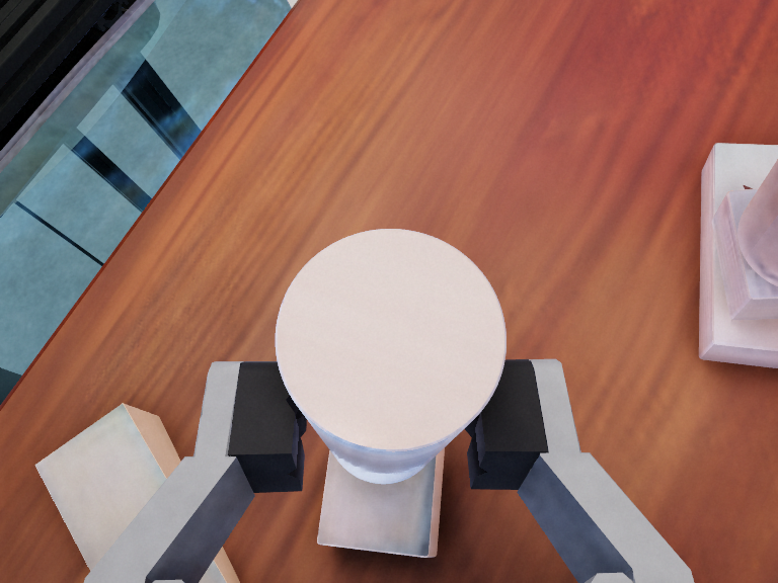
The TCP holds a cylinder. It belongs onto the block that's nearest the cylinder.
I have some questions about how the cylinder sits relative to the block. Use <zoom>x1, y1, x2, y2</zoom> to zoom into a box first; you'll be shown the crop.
<zoom>30, 113, 500, 583</zoom>
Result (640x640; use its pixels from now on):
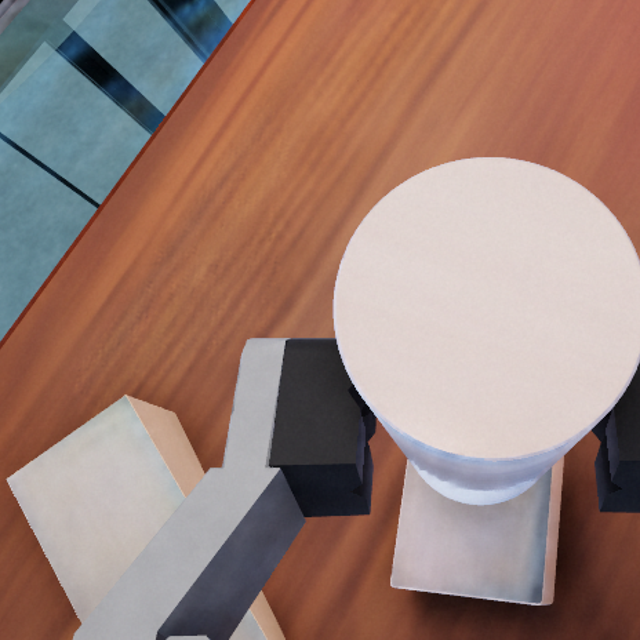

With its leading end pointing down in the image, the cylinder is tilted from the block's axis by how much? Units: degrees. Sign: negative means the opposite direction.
-3

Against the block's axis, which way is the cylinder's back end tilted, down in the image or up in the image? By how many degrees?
3° down

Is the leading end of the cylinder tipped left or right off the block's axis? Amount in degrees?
12° left

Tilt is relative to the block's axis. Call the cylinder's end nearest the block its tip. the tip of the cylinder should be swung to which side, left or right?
right

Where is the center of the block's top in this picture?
(482, 430)

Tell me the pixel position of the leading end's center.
(481, 424)

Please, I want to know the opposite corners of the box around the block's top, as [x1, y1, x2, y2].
[388, 281, 568, 607]

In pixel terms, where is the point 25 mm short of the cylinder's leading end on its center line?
(482, 404)

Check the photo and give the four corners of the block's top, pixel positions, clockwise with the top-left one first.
(431, 281), (568, 286), (543, 607), (388, 587)

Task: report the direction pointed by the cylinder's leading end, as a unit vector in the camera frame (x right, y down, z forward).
[-0.02, 0.34, 0.94]

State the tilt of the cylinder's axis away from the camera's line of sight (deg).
7

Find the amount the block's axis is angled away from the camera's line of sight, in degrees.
15

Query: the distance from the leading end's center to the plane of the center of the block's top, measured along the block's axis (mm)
4

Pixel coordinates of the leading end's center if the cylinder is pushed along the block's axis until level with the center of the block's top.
(484, 427)
